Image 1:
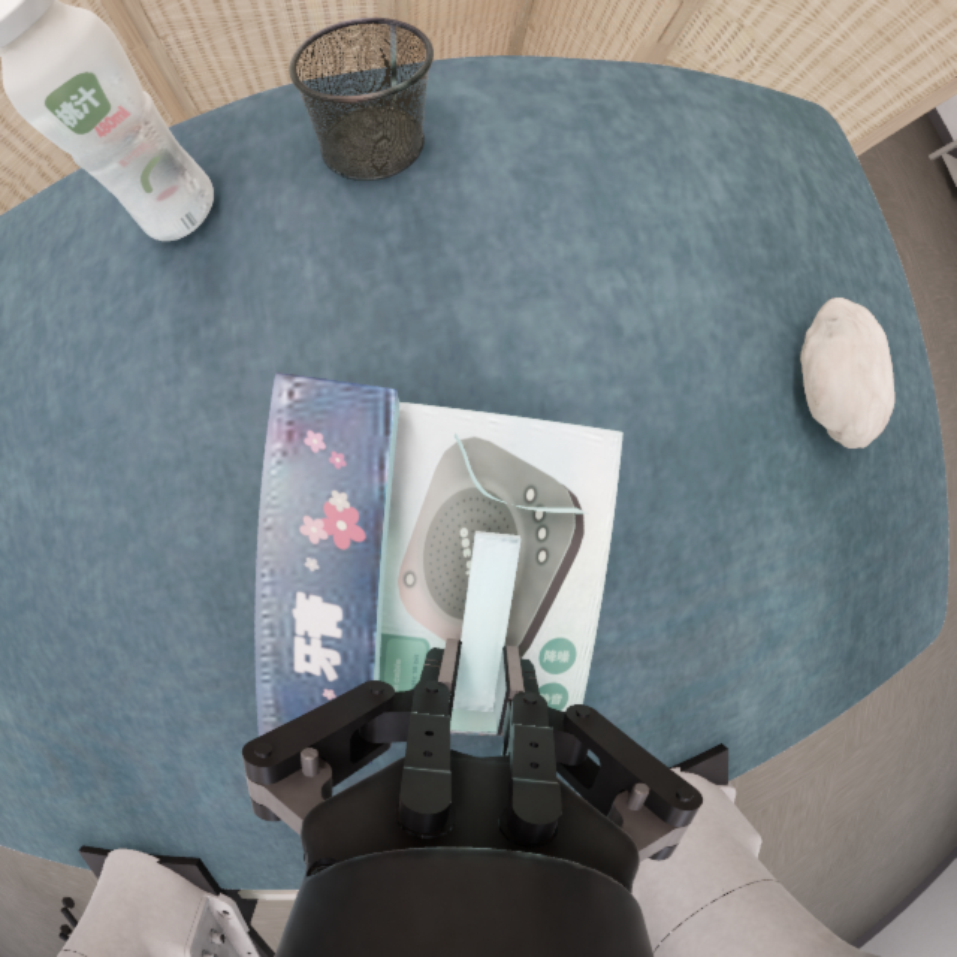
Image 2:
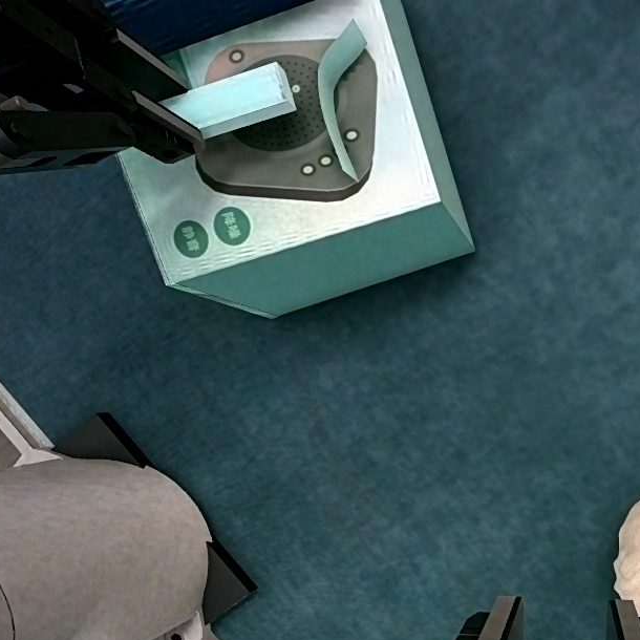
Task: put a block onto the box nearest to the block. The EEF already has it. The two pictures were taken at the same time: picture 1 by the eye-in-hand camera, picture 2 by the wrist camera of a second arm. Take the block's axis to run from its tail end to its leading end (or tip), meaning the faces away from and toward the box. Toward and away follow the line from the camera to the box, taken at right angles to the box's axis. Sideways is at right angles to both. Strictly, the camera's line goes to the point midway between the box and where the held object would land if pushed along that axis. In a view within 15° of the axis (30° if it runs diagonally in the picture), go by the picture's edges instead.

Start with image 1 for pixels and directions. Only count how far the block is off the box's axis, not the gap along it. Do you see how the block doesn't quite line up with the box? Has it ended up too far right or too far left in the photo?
It's ended up too far left.
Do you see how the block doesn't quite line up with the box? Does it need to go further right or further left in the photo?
It needs to go further right.
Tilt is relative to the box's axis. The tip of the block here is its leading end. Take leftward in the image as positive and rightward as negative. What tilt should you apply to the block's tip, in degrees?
6°
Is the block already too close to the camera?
No
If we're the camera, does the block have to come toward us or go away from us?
toward us
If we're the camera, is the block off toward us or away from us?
away from us
